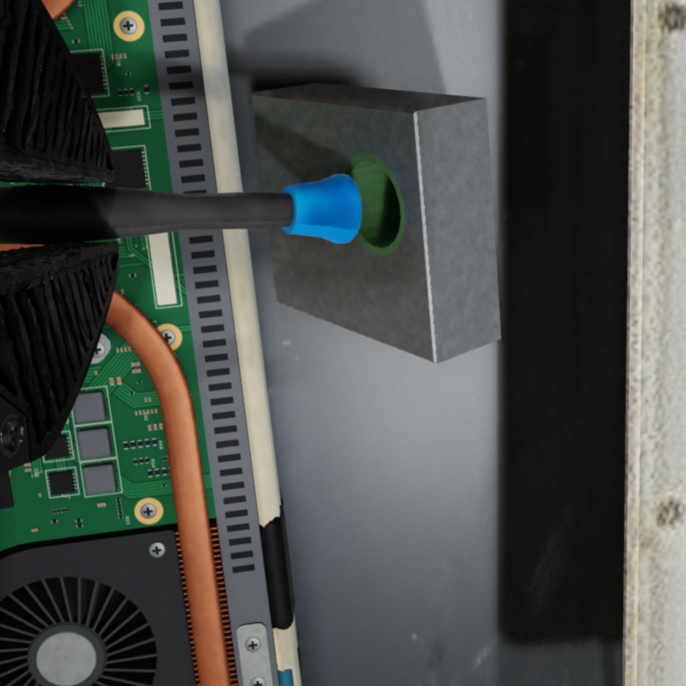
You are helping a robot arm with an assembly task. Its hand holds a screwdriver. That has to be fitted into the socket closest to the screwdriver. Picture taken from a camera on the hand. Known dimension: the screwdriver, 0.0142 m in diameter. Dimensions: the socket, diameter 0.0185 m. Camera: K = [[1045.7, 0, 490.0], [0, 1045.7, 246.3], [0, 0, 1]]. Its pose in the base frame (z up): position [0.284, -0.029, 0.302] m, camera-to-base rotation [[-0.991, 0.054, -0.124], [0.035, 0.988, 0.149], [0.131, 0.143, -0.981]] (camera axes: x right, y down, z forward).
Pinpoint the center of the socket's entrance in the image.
(373, 204)
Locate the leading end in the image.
(349, 208)
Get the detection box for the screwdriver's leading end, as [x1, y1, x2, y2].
[335, 173, 364, 243]
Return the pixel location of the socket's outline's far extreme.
(349, 210)
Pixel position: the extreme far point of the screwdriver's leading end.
(335, 213)
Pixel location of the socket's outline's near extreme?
(398, 198)
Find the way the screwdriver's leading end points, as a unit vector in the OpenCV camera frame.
[0.85, -0.04, 0.53]
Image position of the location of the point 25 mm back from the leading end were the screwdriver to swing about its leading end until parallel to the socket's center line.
(242, 235)
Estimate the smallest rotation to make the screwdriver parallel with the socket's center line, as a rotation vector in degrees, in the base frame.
[-5, -10, 9]
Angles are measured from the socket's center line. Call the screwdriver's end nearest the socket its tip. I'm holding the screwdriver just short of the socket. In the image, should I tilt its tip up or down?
Up
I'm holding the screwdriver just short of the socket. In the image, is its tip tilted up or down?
Down
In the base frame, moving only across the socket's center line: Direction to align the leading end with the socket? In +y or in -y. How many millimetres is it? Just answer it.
0 mm
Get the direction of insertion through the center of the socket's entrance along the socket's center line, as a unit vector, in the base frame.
[-0.82, -0.10, -0.56]
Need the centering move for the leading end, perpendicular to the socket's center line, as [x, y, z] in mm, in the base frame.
[-0.9, 0.1, 1.3]
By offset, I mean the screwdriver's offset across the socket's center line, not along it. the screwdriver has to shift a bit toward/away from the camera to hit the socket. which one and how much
toward, 2 mm
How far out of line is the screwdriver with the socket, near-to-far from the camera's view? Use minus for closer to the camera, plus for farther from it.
+2 mm
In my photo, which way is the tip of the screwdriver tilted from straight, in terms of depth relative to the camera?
Toward the camera
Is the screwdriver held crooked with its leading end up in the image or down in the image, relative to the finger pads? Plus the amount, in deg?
1° down
